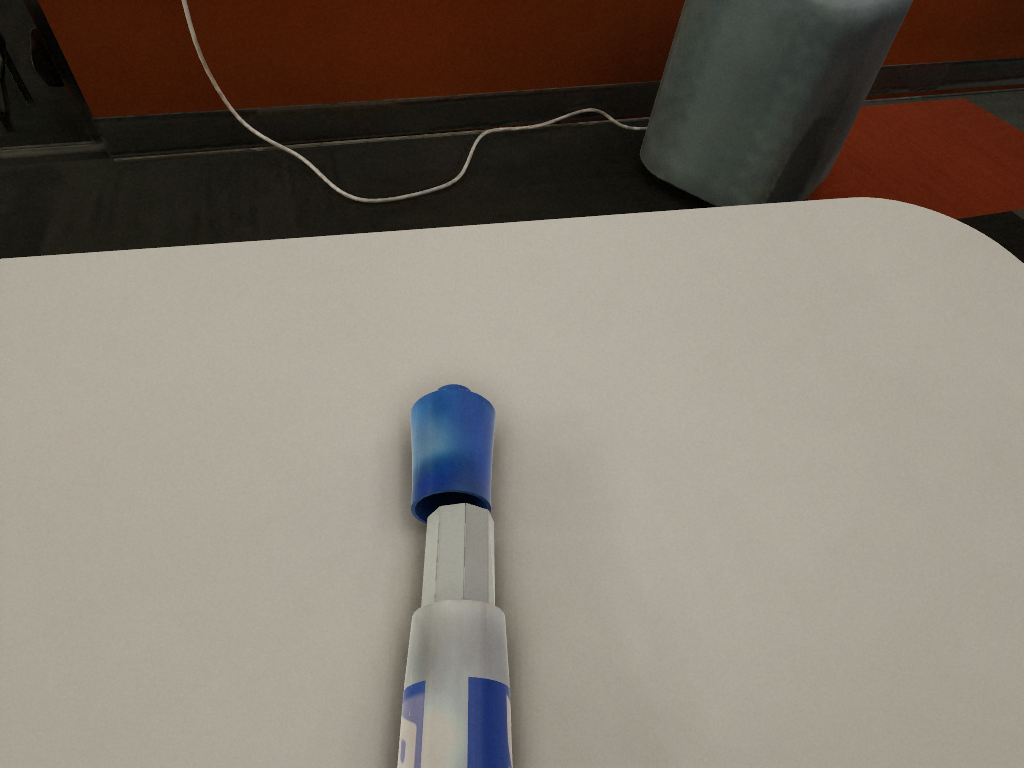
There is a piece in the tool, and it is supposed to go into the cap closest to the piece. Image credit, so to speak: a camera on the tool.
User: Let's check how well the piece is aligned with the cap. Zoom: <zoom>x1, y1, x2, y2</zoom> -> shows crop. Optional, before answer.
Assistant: <zoom>340, 420, 670, 750</zoom>
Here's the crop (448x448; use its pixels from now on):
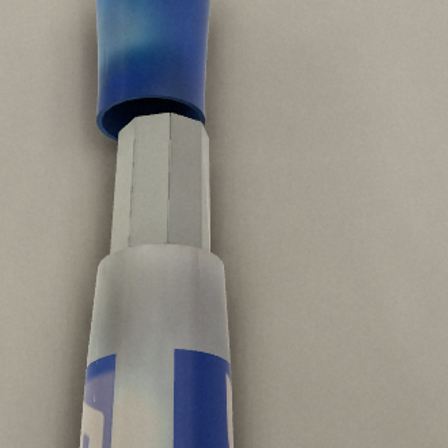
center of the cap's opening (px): [151, 122]
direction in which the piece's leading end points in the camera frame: [-0.04, -0.74, 0.67]

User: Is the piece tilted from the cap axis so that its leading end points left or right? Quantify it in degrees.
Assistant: 1 deg right

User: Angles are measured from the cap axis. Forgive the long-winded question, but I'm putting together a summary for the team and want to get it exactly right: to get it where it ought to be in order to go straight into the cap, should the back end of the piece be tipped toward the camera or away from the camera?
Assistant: Away

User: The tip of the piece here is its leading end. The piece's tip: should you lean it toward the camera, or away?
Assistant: toward
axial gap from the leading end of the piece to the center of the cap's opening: 2 mm
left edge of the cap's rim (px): [101, 122]
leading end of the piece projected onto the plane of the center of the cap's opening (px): [164, 120]
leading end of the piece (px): [164, 135]
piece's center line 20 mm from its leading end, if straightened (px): [162, 279]
